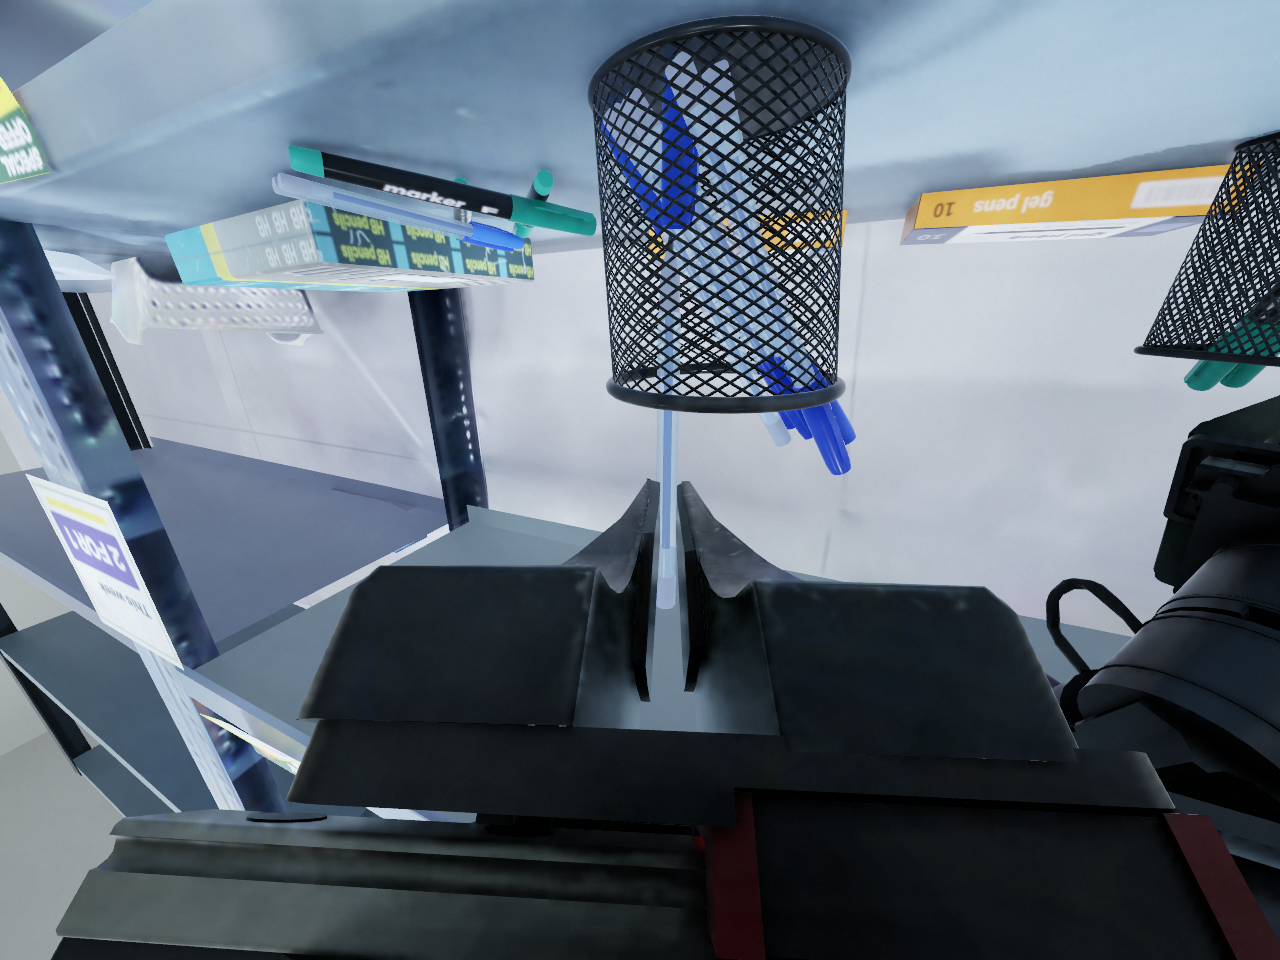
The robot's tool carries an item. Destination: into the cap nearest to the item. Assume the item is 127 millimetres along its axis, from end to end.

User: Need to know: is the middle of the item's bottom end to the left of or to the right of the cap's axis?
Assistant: Left
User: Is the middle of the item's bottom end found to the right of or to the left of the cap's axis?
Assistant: Left
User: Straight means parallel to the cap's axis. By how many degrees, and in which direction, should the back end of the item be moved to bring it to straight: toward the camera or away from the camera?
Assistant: 12°, away from the camera
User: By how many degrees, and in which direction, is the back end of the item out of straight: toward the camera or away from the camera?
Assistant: 12°, toward the camera
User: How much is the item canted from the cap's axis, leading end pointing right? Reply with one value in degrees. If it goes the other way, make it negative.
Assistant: 1
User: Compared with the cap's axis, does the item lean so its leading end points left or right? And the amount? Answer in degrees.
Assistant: 1° right
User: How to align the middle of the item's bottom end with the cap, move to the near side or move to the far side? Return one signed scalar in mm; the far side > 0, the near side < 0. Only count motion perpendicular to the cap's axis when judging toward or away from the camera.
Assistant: 0.3
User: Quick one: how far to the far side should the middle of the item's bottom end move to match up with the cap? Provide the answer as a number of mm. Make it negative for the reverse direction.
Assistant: 0.3
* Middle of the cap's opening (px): [676, 227]
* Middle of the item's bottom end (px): [670, 232]
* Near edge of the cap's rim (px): [676, 224]
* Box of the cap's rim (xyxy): [664, 224, 688, 229]
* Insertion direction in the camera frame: [-0.02, -0.93, -0.37]
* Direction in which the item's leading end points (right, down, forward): [0.00, -0.99, -0.17]
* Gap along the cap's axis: 1.4 mm
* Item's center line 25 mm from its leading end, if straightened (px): [670, 315]
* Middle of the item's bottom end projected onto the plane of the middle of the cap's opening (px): [670, 227]
